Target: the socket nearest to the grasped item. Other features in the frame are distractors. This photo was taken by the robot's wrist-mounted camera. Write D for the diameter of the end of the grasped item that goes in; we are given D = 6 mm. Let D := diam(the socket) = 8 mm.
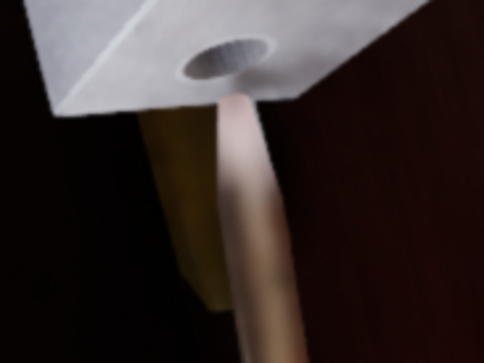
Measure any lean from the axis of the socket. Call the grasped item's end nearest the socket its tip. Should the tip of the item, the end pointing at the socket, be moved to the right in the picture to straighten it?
No
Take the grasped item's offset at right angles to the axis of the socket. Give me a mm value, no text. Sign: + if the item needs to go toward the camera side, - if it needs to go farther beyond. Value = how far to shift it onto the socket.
6.3
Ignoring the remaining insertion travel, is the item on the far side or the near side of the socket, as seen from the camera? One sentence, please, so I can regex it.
It is on the far side.
